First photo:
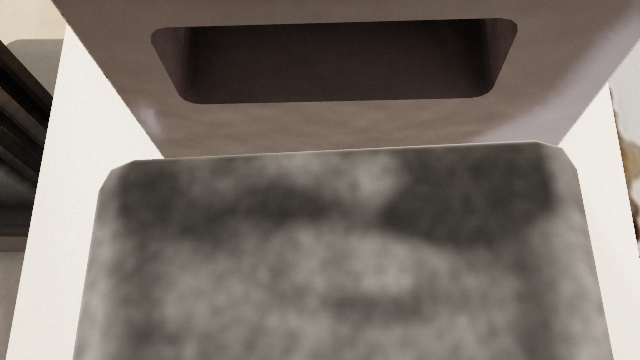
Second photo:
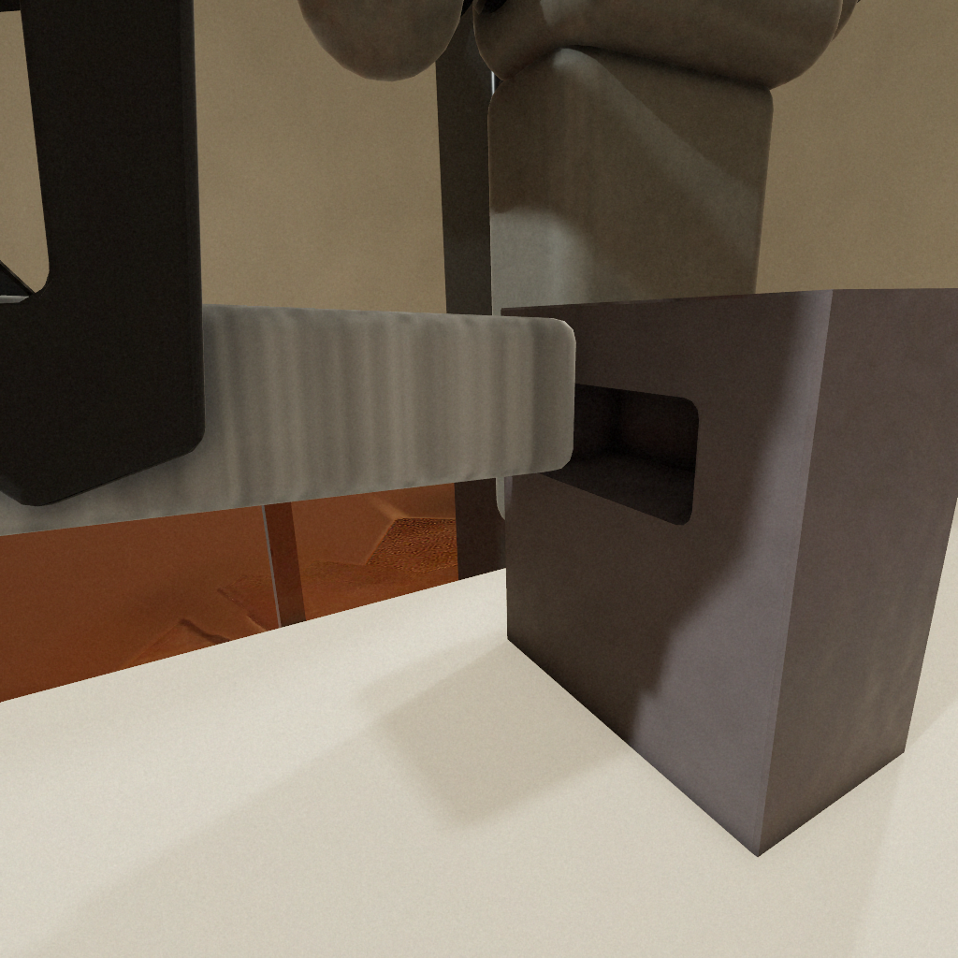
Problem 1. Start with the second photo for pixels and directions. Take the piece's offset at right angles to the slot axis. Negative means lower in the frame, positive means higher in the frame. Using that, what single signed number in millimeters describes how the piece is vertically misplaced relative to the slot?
+11.2 mm
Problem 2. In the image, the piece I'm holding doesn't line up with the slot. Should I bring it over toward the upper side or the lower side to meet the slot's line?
lower
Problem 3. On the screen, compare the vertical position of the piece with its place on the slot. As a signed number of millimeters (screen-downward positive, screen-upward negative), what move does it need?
+11.2 mm
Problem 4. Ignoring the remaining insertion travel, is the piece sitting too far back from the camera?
No.
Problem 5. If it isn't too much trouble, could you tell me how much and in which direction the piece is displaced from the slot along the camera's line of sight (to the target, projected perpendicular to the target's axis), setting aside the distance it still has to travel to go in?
2.7 mm toward the camera
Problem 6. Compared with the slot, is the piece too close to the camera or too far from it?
Too close
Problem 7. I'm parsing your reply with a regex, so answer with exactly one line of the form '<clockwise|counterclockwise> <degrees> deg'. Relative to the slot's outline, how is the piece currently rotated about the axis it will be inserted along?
counterclockwise 3.2 deg
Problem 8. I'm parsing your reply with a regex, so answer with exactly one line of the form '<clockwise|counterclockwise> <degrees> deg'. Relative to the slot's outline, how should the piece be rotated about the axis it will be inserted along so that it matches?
clockwise 3.2 deg
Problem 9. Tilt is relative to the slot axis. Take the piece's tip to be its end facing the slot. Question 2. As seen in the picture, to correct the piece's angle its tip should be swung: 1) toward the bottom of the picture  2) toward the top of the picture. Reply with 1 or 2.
2
